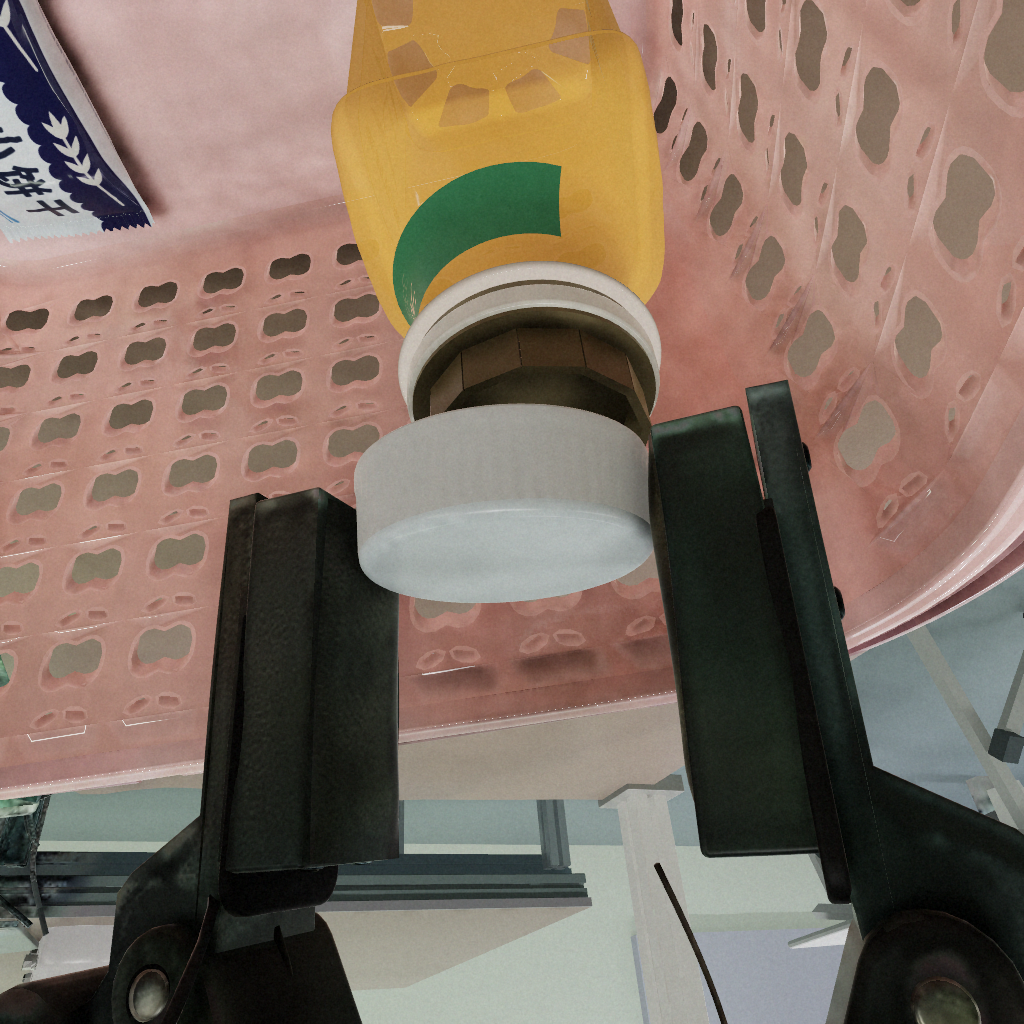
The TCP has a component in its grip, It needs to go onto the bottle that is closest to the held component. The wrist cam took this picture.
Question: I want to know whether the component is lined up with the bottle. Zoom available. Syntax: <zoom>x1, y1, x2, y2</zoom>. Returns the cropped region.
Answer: <zoom>210, 110, 820, 720</zoom>
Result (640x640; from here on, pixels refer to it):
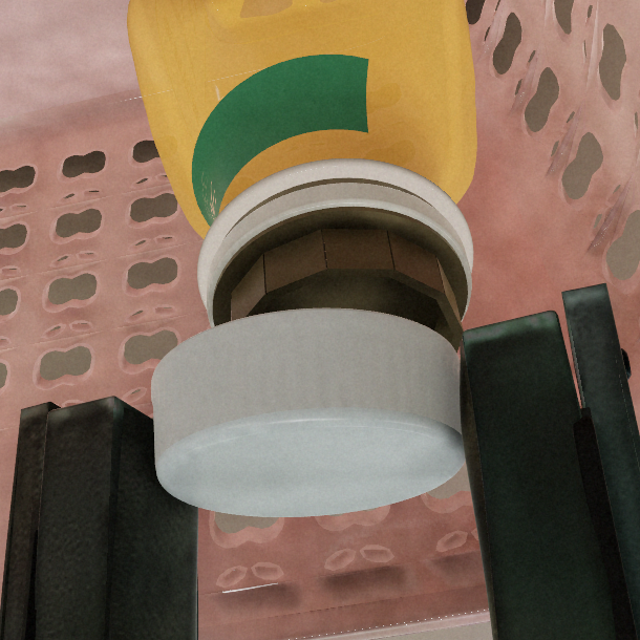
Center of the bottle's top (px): (346, 353)
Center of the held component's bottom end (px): (306, 382)
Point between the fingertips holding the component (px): (308, 372)
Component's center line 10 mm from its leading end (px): (311, 456)
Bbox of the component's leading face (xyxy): [151, 306, 458, 436]
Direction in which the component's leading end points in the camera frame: [-0.07, -0.93, 0.37]
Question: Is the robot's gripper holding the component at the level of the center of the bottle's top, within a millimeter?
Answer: No
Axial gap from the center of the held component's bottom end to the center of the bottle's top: 10.1 mm
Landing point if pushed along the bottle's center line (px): (301, 325)
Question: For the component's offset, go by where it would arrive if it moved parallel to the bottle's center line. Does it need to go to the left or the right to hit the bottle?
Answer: right
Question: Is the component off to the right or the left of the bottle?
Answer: It's off to the left.
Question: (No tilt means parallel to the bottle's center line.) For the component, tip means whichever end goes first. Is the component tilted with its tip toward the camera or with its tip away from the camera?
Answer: It's tilted 14° with its tip toward the camera.
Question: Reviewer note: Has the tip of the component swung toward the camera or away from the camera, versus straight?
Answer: The tip has swung 14° toward the camera.
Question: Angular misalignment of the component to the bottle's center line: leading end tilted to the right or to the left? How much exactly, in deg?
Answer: 1 degree right
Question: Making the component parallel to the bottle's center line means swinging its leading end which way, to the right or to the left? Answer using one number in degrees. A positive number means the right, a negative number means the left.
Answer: -1
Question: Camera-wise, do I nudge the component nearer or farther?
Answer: farther
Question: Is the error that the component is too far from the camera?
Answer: No
